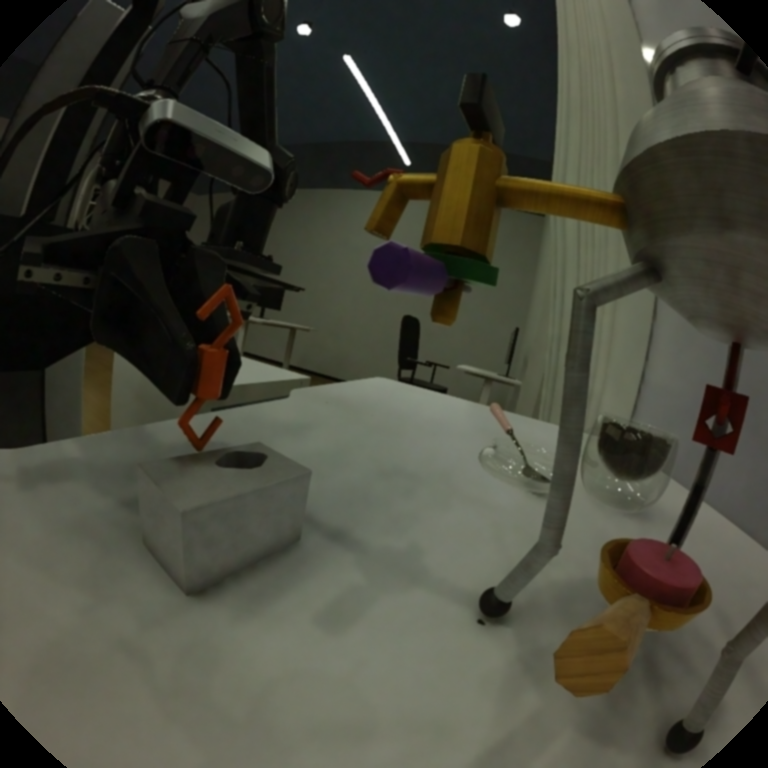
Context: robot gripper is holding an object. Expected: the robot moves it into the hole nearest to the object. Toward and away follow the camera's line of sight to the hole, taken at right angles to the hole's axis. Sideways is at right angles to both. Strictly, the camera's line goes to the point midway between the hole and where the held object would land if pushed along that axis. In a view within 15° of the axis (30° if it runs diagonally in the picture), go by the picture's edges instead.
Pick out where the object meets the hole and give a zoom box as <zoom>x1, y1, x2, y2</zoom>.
<zoom>10, 250, 330, 570</zoom>
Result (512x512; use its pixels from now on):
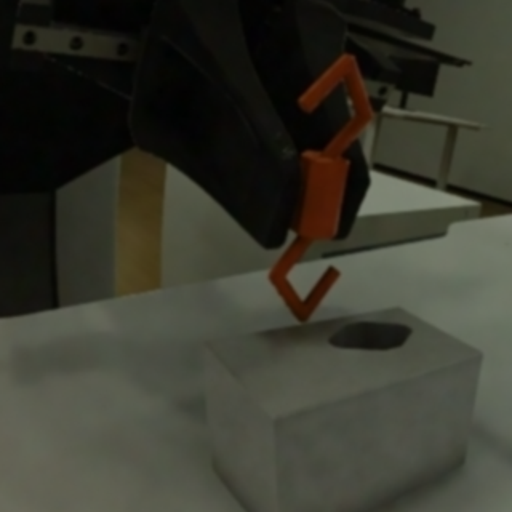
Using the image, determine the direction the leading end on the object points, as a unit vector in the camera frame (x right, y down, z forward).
[-0.28, 0.95, 0.16]
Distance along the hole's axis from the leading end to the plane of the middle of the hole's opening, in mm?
2.4 mm
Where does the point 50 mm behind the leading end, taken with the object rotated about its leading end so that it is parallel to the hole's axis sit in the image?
[327, 118]
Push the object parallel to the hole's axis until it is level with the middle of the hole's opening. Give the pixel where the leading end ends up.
[301, 329]
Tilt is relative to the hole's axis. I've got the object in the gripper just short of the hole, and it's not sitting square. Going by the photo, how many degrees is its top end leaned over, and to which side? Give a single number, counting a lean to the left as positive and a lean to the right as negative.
-2°
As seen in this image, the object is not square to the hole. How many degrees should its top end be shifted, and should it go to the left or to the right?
2 degrees, to the left
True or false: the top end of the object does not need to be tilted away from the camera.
False
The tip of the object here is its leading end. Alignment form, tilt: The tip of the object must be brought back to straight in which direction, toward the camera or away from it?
The tip must be brought back 3° toward the camera.
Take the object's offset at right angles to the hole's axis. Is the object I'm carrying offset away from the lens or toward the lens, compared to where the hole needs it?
It's offset toward the lens.
